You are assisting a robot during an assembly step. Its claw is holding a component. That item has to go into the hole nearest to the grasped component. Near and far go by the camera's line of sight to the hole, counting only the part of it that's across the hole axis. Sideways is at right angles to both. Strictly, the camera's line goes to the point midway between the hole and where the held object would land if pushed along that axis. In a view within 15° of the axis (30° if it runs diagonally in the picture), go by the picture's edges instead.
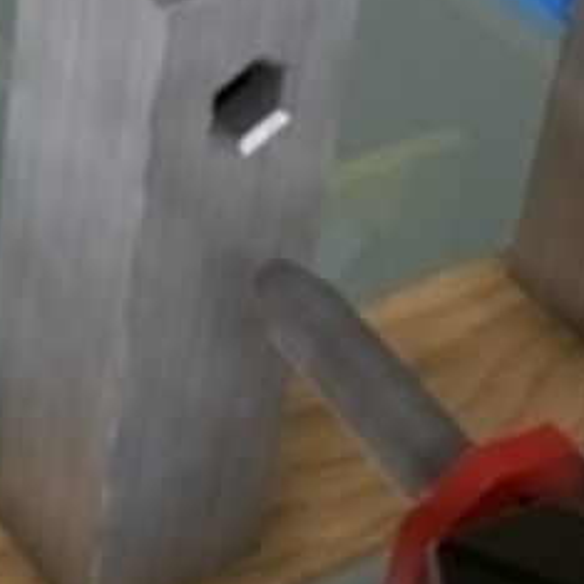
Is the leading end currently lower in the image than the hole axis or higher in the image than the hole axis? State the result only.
lower
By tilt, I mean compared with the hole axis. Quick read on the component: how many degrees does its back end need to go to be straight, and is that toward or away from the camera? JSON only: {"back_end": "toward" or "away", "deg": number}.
{"back_end": "away", "deg": 2}
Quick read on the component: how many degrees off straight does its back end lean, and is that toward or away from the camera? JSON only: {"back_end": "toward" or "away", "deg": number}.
{"back_end": "toward", "deg": 2}
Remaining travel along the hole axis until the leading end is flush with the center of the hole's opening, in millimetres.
12.9 mm
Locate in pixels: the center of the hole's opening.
(251, 105)
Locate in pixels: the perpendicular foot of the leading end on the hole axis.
(352, 195)
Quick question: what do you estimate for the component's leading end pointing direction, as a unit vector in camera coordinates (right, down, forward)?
[-0.52, -0.51, 0.69]
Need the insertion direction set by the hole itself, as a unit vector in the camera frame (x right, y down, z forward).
[-0.59, -0.48, 0.65]
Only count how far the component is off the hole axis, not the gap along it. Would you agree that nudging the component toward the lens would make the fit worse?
Yes
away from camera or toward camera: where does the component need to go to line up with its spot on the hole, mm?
away from camera, 1.1 mm
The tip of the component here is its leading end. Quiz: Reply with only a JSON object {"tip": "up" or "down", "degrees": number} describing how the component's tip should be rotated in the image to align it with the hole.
{"tip": "down", "degrees": 4}
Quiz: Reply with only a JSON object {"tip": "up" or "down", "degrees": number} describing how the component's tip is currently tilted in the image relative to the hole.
{"tip": "up", "degrees": 4}
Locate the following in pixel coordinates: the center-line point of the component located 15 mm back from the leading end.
(382, 403)
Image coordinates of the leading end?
(269, 273)
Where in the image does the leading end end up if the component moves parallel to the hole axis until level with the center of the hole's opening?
(172, 179)
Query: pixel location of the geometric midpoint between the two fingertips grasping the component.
(525, 580)
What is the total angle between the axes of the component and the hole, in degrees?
5°
